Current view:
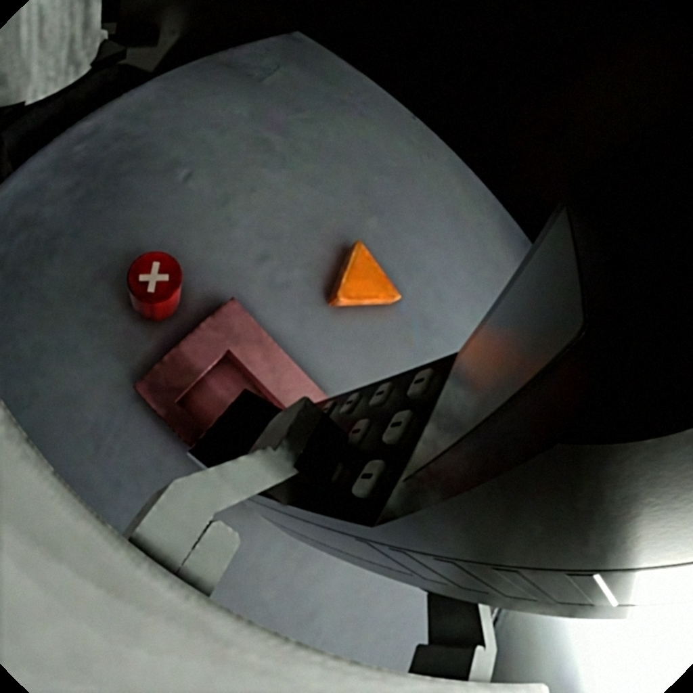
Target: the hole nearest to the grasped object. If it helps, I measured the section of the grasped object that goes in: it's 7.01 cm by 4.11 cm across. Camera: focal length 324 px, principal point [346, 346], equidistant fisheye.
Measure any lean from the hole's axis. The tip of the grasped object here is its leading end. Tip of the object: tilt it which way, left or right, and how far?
3° to the right
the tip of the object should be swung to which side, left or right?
right
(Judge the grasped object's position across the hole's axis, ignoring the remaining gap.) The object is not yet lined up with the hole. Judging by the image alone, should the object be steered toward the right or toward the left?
Toward the left
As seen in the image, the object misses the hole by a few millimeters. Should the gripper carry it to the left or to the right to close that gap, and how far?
To the left, 5.7 mm
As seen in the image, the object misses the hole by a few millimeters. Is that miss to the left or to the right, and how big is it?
To the right, 5.7 mm
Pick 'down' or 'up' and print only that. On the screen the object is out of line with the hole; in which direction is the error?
down
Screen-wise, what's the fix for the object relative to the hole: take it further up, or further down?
Take it further up on the screen.
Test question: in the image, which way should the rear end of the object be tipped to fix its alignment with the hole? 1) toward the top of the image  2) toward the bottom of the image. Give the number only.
2
